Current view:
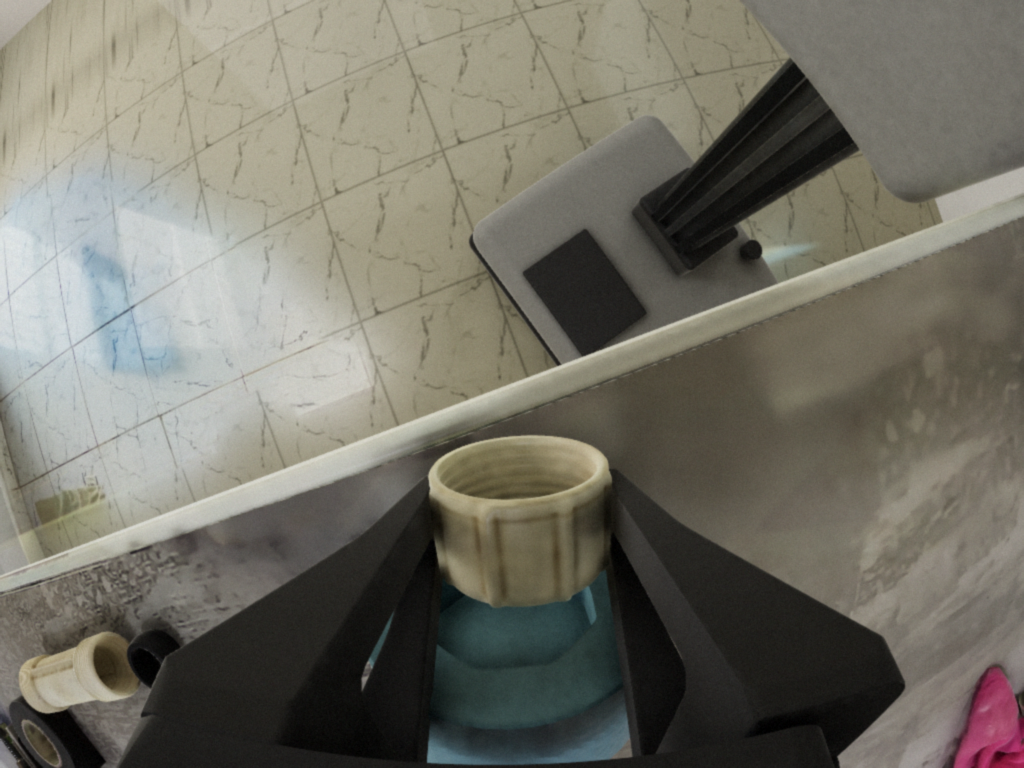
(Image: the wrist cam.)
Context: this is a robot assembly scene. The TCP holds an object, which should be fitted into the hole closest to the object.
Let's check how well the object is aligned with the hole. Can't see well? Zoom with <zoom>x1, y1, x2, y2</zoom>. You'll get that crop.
<zoom>300, 338, 730, 768</zoom>
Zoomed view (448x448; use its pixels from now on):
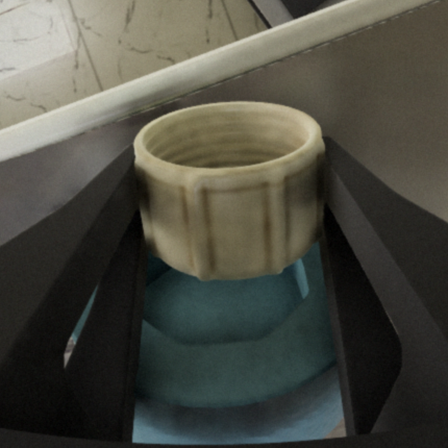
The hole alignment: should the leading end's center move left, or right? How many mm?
left, 4.7 mm
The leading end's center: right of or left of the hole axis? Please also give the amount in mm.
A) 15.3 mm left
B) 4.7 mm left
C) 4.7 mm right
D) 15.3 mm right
C
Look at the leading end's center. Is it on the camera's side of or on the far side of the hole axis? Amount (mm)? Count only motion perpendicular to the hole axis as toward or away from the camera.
camera's side, 0.8 mm
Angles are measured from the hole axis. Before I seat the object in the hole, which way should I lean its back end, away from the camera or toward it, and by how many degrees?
Toward the camera, by 7 degrees.
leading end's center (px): [234, 235]
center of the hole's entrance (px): [217, 277]
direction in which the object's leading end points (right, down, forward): [0.07, 0.97, 0.22]
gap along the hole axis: 13.3 mm
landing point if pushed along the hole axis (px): [237, 278]
